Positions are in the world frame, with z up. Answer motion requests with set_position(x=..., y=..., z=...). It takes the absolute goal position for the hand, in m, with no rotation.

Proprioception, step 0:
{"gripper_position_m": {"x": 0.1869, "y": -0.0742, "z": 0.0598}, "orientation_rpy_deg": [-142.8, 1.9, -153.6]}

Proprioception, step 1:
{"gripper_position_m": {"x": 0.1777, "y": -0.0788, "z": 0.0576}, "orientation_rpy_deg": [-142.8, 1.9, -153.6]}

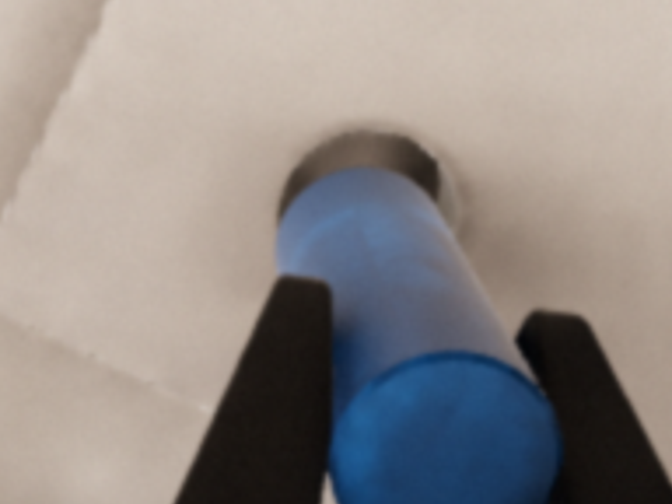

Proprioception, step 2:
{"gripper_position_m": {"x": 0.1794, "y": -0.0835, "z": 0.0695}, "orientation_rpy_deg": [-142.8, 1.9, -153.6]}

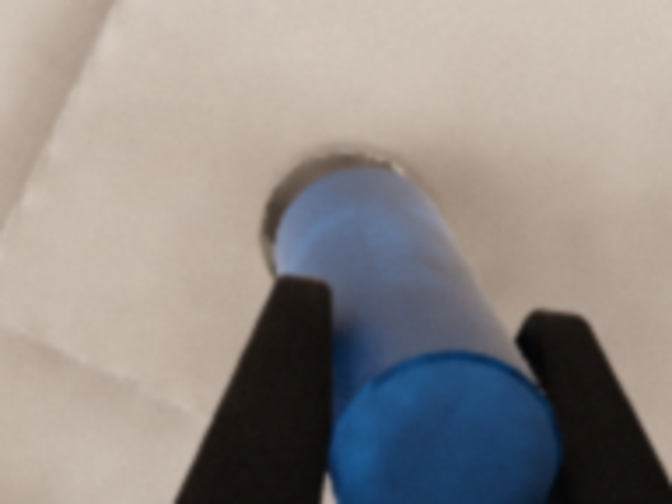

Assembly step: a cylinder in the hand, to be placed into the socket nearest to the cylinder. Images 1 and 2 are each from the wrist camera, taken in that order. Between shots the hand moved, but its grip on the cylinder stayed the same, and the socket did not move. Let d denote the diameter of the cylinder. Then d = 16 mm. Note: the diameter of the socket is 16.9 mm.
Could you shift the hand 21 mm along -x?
set_position(x=0.1584, y=-0.0835, z=0.0695)
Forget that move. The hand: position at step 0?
{"x": 0.1869, "y": -0.0742, "z": 0.0598}
